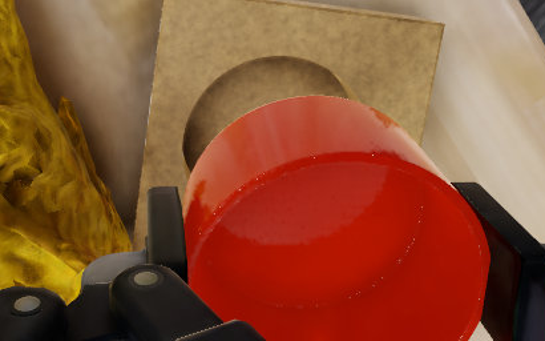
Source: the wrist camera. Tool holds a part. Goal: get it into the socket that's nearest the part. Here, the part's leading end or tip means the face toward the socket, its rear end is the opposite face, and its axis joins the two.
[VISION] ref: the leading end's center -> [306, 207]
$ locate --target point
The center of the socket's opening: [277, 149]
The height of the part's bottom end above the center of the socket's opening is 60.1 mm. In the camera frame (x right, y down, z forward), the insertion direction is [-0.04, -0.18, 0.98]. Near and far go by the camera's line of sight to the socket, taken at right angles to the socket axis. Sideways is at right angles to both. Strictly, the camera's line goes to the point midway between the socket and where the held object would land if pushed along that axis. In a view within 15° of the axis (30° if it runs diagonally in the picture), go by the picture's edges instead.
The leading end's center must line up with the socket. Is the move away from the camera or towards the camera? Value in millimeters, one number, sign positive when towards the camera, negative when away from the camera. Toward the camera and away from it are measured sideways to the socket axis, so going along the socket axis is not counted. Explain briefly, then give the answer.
Leading end at [306, 207], socket at [277, 149]
Gap along the axis ≈ 60.1 mm
Pushed straight in, it lands at [269, 139]
Its miss has a component of 11.9 px towards the camera
Scale that way ≈ 2.93 px/mm
Offset = 11.9 / 2.93 = 4.1 mm
Answer: -4.1

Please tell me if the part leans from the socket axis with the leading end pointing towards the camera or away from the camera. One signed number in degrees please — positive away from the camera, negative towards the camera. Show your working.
If it were straight, the part would be seen about 24° from end-on
It's seen about 33° from end-on
Its rear end leans 33 - 24 = 9° away from the camera, so its leading end points towards the camera
Answer: -9

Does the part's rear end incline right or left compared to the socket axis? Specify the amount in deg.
left, 5 deg

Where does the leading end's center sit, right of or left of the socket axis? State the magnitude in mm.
left, 0.6 mm
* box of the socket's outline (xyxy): [183, 56, 370, 238]
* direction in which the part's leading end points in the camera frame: [-0.03, -0.35, 0.94]
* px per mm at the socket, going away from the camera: 2.9
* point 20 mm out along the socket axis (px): [287, 168]
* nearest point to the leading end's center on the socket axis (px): [315, 219]
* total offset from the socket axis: 4.1 mm
